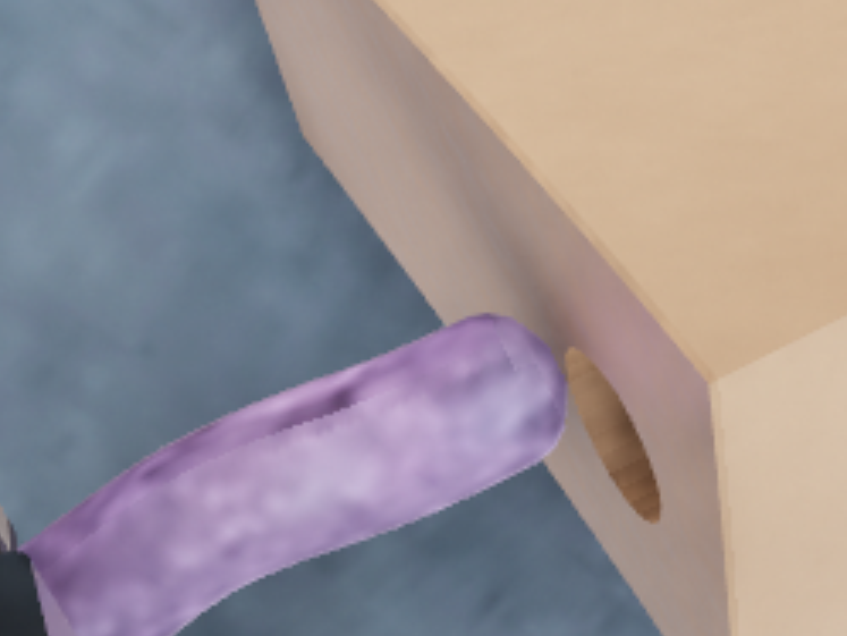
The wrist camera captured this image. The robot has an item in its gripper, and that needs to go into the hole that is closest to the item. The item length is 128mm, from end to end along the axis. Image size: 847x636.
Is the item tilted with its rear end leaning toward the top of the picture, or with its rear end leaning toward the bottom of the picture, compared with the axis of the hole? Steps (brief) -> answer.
Leading end at [560, 368]
30 mm back along its center line: [260, 499]
If it were straight, that would be at [263, 514]
The difference has a component of 17.3 px toward the top of the picture
At about 11.07 px/mm, that's 17.3 / 11.07 = 1.6 mm
Its rear end leans asin(1.6 / 30) = 3° that way, so its leading end points toward the bottom of the picture
Answer: Up
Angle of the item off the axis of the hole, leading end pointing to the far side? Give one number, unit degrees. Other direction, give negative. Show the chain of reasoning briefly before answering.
If it were straight, the item would be seen about 77° from end-on
It's seen about 88° from end-on
Its rear end leans 88 - 77 = 11° to the far side, so its leading end points to the near side
Answer: -11
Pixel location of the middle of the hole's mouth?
[612, 435]
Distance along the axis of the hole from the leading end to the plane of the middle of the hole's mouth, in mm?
1.5 mm
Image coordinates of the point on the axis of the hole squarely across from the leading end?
[598, 443]
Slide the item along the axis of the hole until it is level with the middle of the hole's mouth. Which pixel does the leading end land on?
[574, 360]
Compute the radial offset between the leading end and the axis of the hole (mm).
7.5 mm
